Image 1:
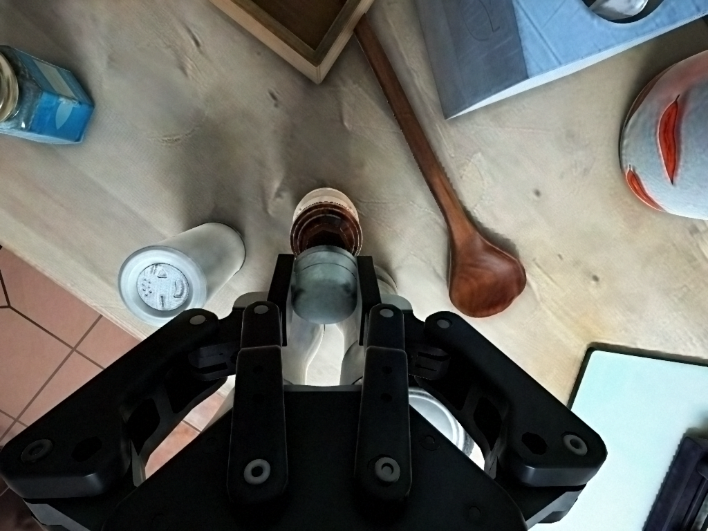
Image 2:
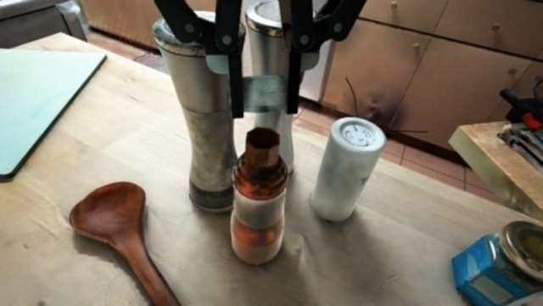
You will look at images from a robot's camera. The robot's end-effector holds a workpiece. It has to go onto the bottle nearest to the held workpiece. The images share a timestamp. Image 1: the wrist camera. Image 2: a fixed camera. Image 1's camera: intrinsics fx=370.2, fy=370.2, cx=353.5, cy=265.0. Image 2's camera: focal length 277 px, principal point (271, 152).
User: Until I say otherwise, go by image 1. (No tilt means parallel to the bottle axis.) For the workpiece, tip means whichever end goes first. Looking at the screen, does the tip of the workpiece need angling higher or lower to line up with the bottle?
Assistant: Lower
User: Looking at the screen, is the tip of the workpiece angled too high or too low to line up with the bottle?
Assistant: Too high
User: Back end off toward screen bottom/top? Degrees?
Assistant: Toward screen bottom, 28.3°
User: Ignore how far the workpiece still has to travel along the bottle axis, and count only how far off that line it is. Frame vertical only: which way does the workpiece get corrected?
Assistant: Toward the top
